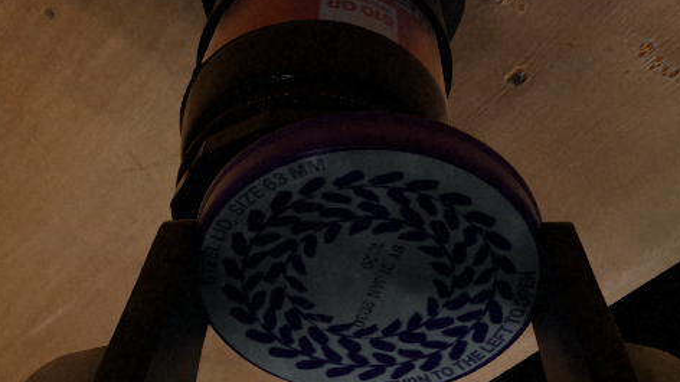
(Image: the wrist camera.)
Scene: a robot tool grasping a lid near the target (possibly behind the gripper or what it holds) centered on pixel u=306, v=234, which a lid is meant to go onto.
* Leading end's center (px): (370, 252)
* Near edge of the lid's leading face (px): (384, 109)
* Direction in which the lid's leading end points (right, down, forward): [-0.01, -0.46, 0.89]
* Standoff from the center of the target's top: 14 mm
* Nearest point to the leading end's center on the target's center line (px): (300, 285)
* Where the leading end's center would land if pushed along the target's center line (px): (370, 202)

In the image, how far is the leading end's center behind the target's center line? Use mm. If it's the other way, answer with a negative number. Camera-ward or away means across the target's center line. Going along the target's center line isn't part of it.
-10

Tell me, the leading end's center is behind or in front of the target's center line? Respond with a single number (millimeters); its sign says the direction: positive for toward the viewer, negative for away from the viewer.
+10

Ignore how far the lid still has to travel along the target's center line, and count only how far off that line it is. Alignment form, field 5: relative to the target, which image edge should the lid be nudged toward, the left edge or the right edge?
Left edge

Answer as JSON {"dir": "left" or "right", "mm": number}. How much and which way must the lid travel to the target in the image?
{"dir": "left", "mm": 13}

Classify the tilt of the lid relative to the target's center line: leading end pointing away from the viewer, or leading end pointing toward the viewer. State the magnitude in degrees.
Away, 1°

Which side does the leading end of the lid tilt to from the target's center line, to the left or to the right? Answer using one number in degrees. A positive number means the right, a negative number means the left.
+1
